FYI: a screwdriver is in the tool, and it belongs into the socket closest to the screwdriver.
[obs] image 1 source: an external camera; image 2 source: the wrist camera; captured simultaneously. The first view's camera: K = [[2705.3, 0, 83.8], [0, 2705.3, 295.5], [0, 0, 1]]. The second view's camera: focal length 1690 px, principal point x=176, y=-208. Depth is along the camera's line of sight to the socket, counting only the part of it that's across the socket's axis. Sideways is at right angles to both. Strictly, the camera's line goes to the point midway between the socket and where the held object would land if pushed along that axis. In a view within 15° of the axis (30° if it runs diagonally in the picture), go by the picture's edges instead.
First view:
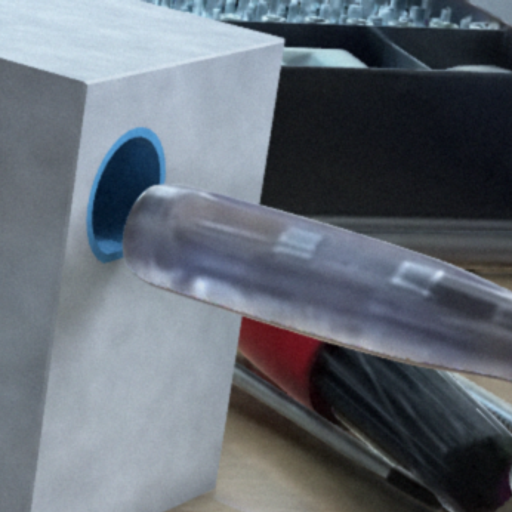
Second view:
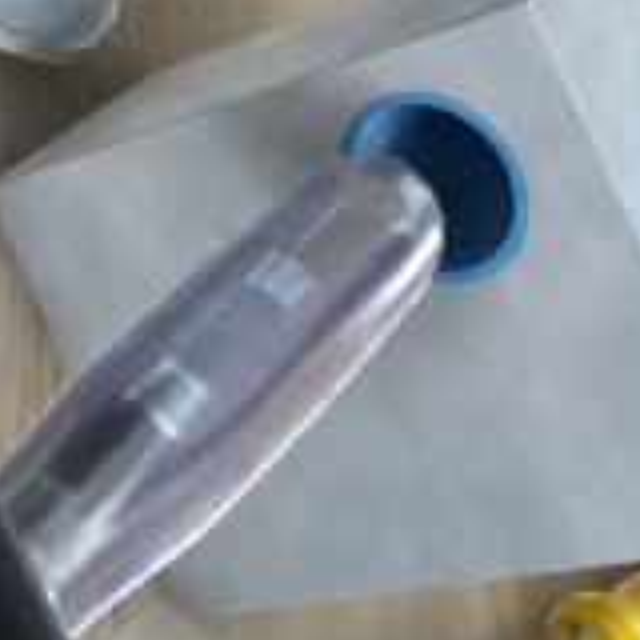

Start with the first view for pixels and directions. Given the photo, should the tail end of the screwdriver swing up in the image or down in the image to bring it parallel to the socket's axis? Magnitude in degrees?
0 degrees
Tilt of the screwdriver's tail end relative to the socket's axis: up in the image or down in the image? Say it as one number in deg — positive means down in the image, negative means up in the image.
0
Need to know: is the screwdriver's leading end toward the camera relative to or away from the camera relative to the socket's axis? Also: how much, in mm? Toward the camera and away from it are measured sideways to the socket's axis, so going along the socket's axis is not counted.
Away, 1 mm
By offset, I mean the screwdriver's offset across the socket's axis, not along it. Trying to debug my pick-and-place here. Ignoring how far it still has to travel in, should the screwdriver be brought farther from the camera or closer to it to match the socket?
Closer
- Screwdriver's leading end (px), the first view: x=141, y=227
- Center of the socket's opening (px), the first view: x=126, y=196
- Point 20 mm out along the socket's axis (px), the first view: x=233, y=229
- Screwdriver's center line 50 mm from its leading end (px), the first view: x=417, y=311
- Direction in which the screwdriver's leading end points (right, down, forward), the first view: [-0.81, -0.26, 0.52]
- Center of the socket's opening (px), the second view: x=430, y=188
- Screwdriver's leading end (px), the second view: x=385, y=210
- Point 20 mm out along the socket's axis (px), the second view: x=351, y=270
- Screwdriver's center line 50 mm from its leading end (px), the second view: x=140, y=451
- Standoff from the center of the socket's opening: 3 mm
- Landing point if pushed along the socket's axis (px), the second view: x=398, y=197
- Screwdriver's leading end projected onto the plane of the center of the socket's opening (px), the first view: x=123, y=221
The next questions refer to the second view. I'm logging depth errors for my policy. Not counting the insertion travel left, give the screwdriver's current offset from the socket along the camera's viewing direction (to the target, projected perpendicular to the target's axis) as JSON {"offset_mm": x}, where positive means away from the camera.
{"offset_mm": 4}
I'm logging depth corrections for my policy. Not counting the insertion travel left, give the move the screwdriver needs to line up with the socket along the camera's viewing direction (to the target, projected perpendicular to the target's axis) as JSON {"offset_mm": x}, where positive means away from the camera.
{"offset_mm": -4}
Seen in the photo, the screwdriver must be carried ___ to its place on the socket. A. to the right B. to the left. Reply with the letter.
A
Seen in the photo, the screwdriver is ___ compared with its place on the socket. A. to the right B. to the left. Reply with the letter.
B
